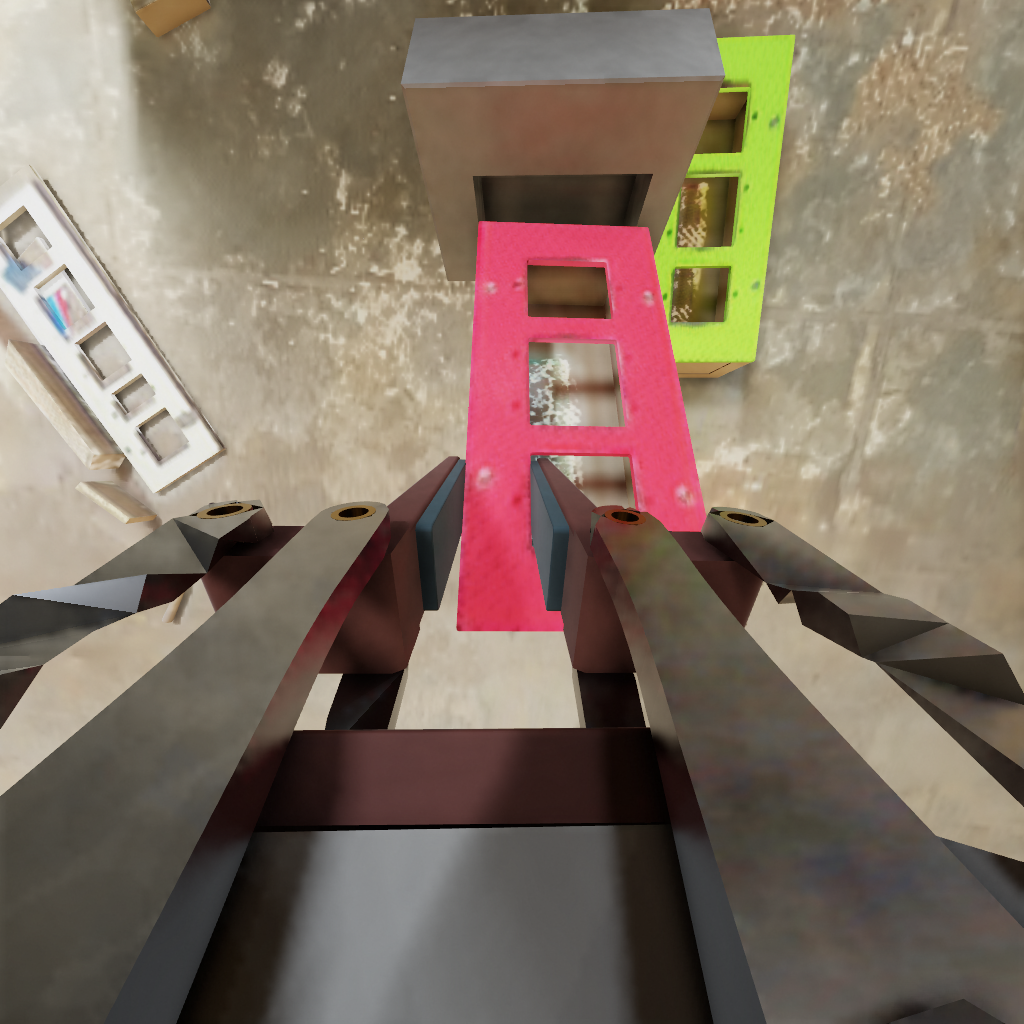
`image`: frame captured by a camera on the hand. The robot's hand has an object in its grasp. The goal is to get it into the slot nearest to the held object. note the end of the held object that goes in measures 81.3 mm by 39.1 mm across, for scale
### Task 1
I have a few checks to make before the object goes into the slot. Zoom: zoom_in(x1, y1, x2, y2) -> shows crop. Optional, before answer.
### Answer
zoom_in(330, 100, 750, 520)
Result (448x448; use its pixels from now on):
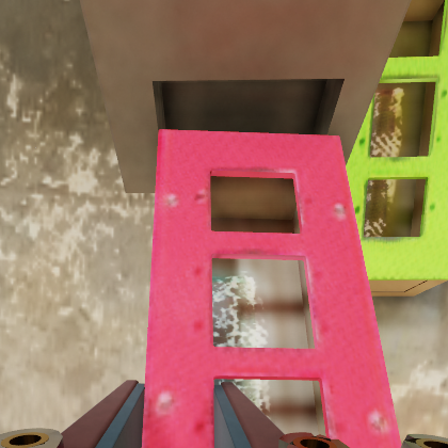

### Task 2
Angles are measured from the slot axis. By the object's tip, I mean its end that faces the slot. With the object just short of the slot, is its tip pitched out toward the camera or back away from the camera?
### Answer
Back away from the camera

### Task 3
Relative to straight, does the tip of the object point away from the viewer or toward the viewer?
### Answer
away

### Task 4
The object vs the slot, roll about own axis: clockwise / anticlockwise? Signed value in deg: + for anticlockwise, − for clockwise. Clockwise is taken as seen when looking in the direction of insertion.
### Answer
-3.2

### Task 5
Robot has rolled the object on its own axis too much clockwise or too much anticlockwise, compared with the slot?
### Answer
clockwise

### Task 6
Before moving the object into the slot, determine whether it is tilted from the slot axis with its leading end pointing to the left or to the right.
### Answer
Left

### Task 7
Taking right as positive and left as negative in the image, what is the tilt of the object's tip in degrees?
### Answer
-2.4°

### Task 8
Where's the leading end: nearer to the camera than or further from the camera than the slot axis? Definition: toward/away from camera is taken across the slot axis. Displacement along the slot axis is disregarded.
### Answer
Further

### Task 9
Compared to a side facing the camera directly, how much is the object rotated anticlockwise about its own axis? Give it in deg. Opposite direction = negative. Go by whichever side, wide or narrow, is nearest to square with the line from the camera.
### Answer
-13.2

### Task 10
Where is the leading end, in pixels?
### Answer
(242, 179)

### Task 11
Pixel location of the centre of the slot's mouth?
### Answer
(242, 135)

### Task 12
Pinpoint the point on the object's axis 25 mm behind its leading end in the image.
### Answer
(244, 216)

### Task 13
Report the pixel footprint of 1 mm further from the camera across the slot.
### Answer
2.4

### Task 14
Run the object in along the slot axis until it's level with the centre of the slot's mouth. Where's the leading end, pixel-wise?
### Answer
(242, 153)
